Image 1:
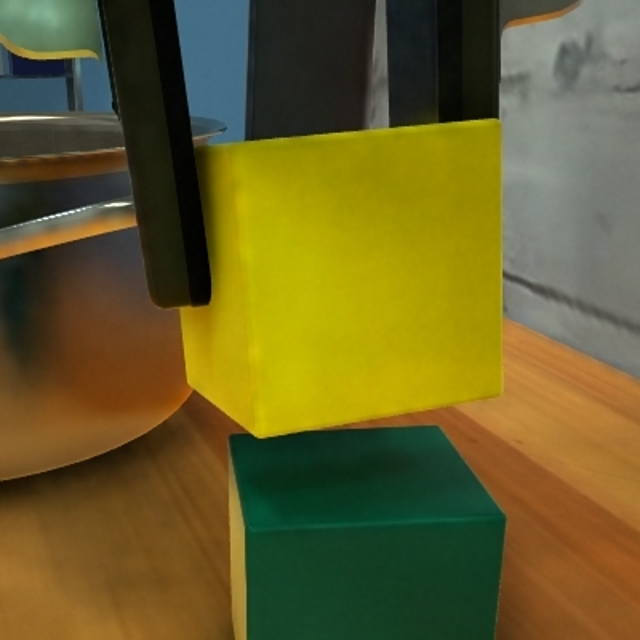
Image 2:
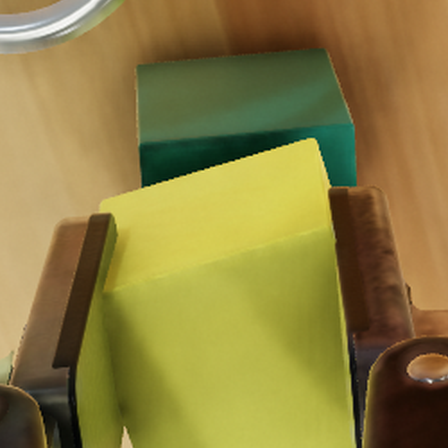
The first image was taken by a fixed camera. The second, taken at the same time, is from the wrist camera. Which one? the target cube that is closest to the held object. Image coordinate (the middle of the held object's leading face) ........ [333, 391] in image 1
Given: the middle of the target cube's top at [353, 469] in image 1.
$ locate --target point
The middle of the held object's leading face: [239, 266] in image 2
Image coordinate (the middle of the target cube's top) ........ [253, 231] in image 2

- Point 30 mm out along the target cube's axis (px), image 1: [361, 221]
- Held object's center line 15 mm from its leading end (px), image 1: [325, 264]
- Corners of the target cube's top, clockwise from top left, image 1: [226, 432], [440, 422], [510, 515], [243, 528]
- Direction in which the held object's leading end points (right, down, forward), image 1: [0.09, 0.95, 0.31]
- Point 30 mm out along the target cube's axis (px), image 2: [275, 352]
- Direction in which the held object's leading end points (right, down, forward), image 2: [-0.08, -0.22, 0.97]
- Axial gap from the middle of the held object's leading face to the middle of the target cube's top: 0.010 m
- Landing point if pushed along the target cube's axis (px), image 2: [233, 229]
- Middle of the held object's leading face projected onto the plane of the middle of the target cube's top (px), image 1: [331, 468]

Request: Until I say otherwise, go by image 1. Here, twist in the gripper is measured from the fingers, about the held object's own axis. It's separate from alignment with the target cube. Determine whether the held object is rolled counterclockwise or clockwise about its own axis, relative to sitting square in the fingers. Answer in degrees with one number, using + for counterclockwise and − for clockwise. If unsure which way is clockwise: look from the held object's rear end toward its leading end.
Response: 11

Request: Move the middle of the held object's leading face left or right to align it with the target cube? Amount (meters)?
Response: 0.003 m right

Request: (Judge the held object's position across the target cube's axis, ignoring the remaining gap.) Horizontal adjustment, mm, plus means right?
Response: 3 mm

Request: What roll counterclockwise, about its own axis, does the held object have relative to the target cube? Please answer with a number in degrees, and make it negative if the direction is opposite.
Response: 13

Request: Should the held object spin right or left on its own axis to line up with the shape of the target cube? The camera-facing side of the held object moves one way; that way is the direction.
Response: Left

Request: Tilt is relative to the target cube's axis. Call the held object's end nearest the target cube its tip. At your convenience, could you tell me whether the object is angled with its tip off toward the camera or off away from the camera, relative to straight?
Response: Toward

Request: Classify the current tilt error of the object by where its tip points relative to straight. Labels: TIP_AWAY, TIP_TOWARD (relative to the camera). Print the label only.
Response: TIP_TOWARD

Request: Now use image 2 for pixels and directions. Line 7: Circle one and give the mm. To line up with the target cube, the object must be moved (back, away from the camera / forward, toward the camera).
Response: Back, away from the camera, 1 mm

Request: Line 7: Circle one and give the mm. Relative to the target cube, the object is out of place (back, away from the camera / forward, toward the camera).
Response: Forward, toward the camera, 1 mm
